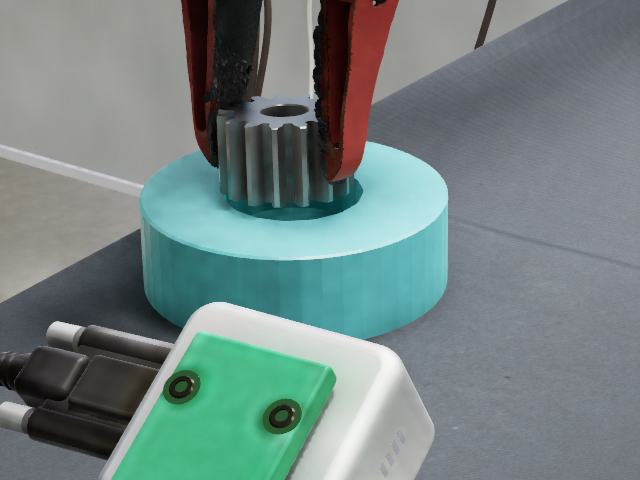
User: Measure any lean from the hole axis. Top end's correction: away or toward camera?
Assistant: toward
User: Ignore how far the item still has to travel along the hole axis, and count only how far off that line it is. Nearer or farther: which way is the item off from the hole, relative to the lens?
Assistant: Nearer
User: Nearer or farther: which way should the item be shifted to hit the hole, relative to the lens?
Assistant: Farther
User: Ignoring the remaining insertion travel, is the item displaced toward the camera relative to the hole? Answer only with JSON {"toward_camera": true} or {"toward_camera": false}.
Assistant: {"toward_camera": true}
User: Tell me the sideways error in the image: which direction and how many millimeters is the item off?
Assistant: Left, 2 mm
